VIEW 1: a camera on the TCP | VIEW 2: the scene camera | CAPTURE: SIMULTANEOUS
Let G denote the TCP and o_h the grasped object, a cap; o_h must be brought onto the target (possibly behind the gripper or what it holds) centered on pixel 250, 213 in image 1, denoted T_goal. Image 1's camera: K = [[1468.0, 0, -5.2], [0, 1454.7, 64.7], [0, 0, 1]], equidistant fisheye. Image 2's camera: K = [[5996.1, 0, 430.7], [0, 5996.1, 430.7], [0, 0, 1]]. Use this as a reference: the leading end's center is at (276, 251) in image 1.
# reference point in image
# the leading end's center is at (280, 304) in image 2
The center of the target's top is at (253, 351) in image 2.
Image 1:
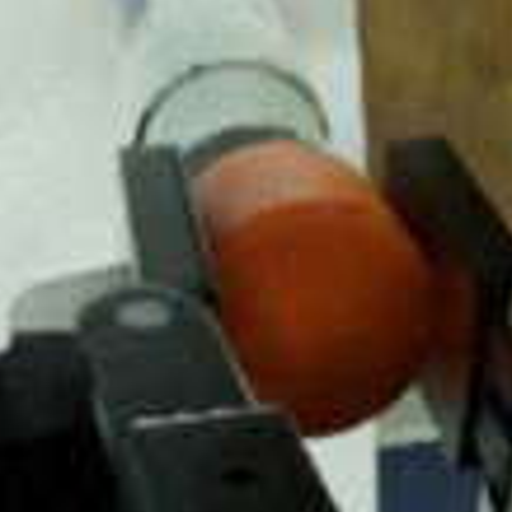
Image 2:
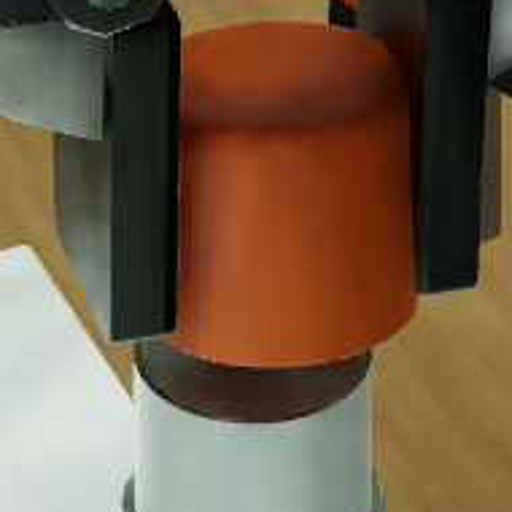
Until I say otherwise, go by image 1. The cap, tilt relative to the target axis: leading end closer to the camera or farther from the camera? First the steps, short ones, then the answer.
Leading end at (276, 251)
20 mm back along its center line: (305, 309)
If it were straight, that would be at (301, 337)
The difference has a component of 24.7 px closer to the camera
At about 7.85 px/mm, that's 24.7 / 7.85 = 3.1 mm
Its tail end leans asin(3.1 / 20) = 9° that way, so its leading end points farther from the camera
=> Farther

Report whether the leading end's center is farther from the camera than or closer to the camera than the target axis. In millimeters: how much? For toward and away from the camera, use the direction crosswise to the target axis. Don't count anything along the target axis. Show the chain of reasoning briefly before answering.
Image 1: leading end at (276, 251), target at (250, 213)
Image 2: leading end at (280, 304), target at (253, 351)
Let g be the gap along the axis, d the offset away from image 1's camera, and s the offset to the right in image 1
s ≈ 1.6 mm
In image 1 it looks 5.2 mm out along the axis: 0.46 g + 0.89 d - 0.01 s = 5.2
In image 2 it looks 4.7 mm out along the axis: 0.8 g - 0.51 d + 0.33 s = 4.7
Solving: g = 6.7 mm, d = 2.4 mm
=> 2.4 mm farther

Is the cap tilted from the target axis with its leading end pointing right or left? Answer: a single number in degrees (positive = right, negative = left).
-3

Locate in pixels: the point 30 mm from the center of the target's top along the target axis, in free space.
(286, 339)

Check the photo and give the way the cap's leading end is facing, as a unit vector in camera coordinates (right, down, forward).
[0.03, -0.18, 0.98]

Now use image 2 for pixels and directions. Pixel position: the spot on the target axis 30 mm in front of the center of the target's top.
(252, 105)

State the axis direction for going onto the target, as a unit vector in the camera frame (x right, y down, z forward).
[-0.02, 0.79, 0.61]

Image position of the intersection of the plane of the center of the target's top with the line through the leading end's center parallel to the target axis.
(280, 357)

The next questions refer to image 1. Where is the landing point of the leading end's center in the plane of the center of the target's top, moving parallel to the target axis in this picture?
(268, 226)
